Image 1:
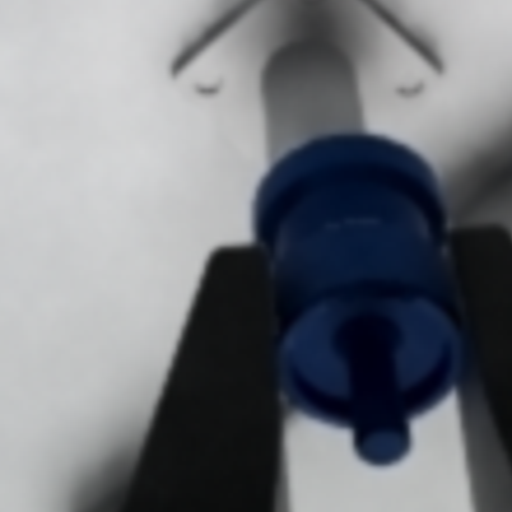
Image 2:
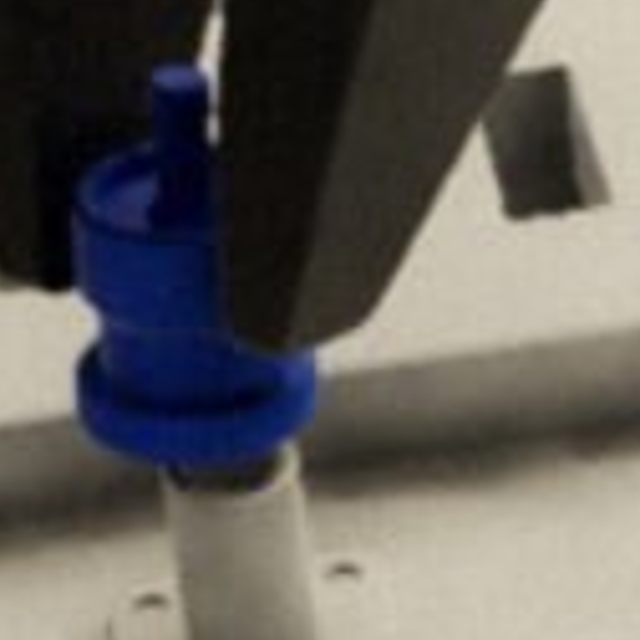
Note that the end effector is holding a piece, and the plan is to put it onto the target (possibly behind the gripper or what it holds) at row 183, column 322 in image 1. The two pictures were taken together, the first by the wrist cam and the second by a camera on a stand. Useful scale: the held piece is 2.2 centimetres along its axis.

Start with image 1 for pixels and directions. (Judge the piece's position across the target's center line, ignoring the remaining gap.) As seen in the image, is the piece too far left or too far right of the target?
Too far right

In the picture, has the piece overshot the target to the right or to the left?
It has overshot to the right.

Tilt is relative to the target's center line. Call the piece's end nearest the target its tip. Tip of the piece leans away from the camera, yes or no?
No
